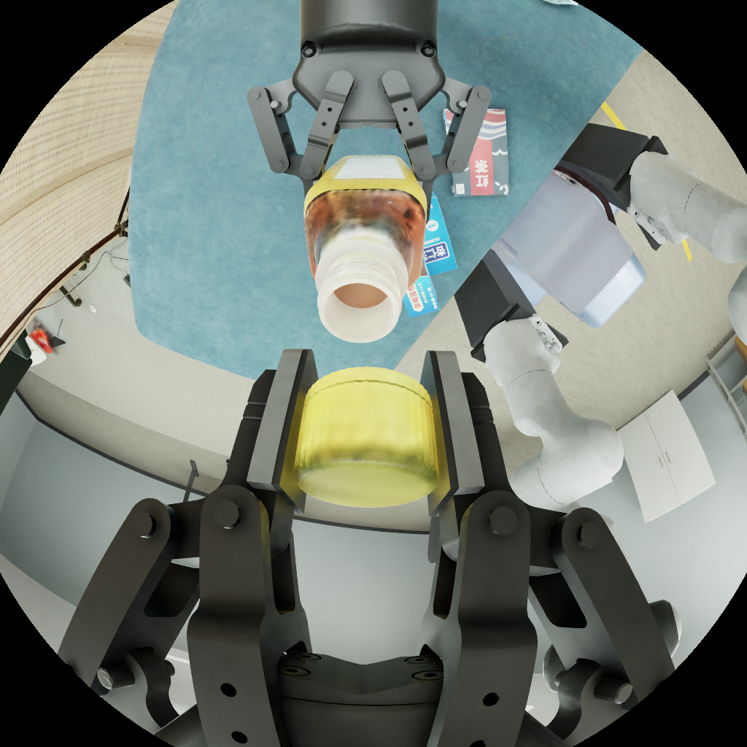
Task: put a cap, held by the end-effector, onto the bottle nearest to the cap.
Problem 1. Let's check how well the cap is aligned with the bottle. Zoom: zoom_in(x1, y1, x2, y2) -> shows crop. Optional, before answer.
zoom_in(250, 250, 550, 550)
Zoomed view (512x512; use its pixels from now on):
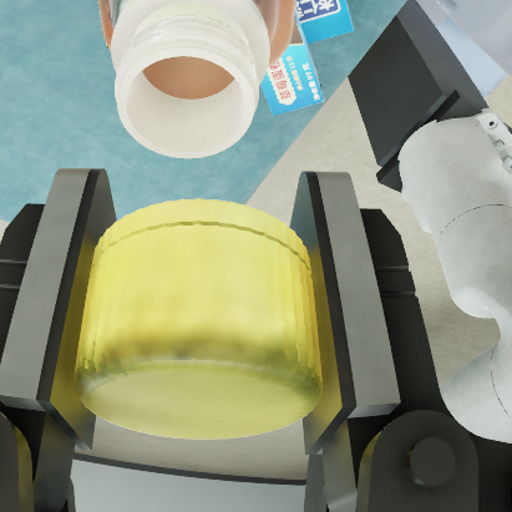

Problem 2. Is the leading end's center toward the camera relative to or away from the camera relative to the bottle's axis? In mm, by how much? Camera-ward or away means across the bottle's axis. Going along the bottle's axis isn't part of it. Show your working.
Leading end at (201, 268), bottle at (185, 107)
Gap along the axis ≈ 31.1 mm
Pushed straight on, it lands at (206, 130)
Its miss has a component of 21.6 px away from the camera
Scale that way ≈ 4.3 px/mm
Offset = 21.6 / 4.3 = 5.0 mm
Final answer: away, 5.0 mm

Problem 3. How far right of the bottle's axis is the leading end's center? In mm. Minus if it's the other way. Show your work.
Leading end at (201, 268), bottle at (185, 107)
Gap along the axis ≈ 31.1 mm
Pushed straight on, it lands at (206, 130)
Its miss has a component of 22.1 px right
Scale that way ≈ 5.47 px/mm
Offset = 22.1 / 5.47 = 4.0 mm
Final answer: +4.0

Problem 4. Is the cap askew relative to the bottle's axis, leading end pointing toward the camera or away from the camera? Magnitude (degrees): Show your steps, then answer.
If it were straight, the cap would be seen about 55° from end-on
It's seen about 55° from end-on
Its back end leans 55 - 55 = 0°
Final answer: 0°

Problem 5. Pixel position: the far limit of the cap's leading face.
(196, 319)

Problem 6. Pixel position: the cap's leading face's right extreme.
(306, 272)
